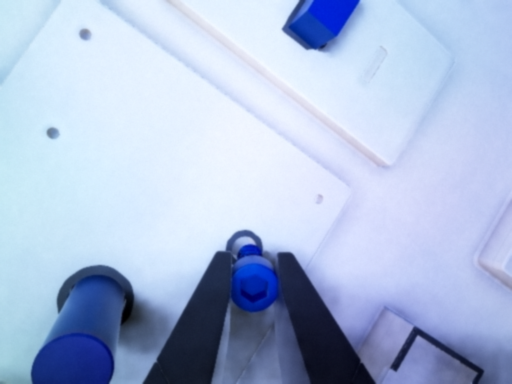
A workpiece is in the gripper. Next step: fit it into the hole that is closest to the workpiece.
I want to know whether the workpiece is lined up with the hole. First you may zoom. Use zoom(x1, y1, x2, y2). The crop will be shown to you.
zoom(220, 210, 340, 330)
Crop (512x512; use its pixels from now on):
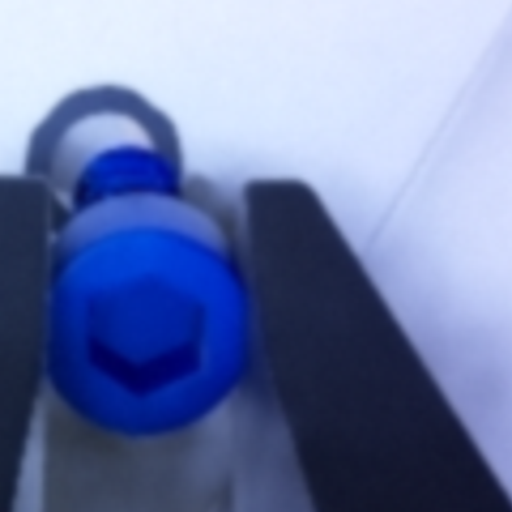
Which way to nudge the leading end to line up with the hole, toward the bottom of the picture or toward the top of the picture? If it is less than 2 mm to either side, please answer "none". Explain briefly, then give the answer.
Leading end at [127, 196], hole at [104, 168]
Gap along the axis ≈ 8.0 mm
Pushed straight in, it lands at [100, 171]
Its miss has a component of 3.5 px toward the bottom of the picture
Scale that way ≈ 12.34 px/mm
Offset = 3.5 / 12.34 = 0.3 mm
Answer: none
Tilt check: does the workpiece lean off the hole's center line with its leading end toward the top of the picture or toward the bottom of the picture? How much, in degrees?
up, 2°
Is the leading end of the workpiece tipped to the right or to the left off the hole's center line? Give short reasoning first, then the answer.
Leading end at [127, 196]
20 mm back along its center line: [139, 286]
If it were straight, that would be at [209, 272]
The difference has a component of 68.0 px to the left
At about 15.21 px/mm, that's 68.0 / 15.21 = 4.5 mm
Its back end leans asin(4.5 / 20) = 13° that way, so its leading end points to the right
Answer: right
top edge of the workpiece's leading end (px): [127, 143]
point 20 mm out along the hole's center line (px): [177, 234]
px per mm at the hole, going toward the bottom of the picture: 12.3
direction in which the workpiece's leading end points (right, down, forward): [-0.05, -0.12, 0.99]
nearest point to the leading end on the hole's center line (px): [130, 192]
